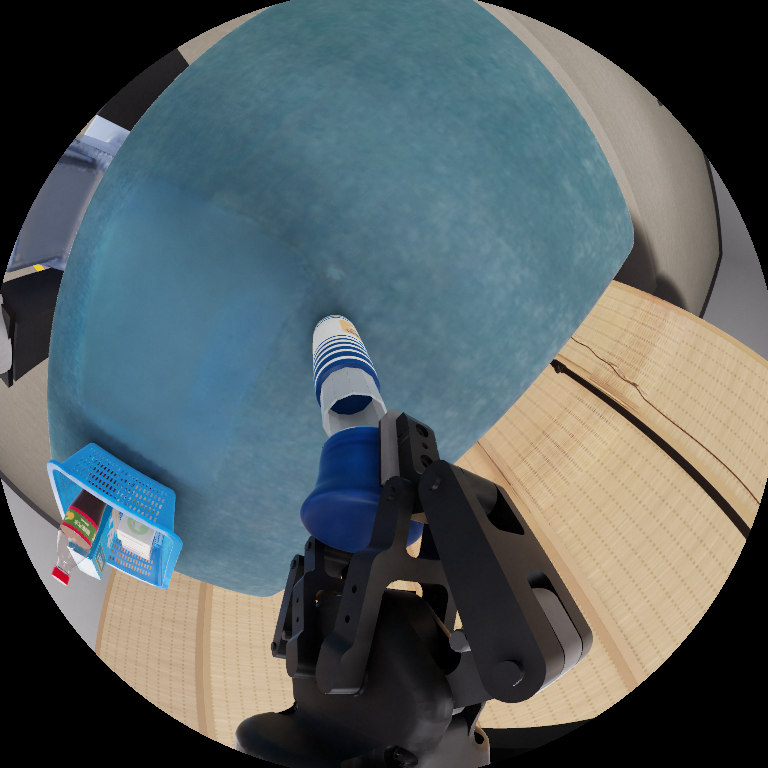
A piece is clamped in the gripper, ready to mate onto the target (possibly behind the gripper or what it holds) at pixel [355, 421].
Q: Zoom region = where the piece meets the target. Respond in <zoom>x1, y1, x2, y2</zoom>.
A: <zoom>280, 330, 510, 560</zoom>
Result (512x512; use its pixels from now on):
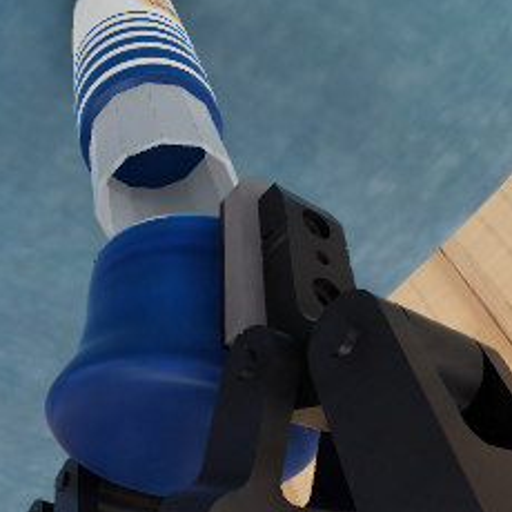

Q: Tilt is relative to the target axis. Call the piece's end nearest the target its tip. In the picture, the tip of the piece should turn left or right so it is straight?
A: left

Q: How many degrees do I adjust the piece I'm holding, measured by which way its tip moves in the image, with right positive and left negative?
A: -16°

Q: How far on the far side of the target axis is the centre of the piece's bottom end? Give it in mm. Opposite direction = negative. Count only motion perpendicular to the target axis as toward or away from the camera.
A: -4.0
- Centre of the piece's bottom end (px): (198, 295)
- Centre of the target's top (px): (169, 203)
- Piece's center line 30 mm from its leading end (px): (184, 413)
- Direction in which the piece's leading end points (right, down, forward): [0.04, -0.52, 0.86]
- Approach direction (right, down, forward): [-0.24, -0.46, 0.85]
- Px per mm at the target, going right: 3.7
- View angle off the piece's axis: 48 degrees
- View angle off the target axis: 37 degrees
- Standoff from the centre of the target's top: 40.6 mm
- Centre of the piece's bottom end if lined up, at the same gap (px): (197, 308)
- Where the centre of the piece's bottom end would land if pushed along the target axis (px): (169, 190)
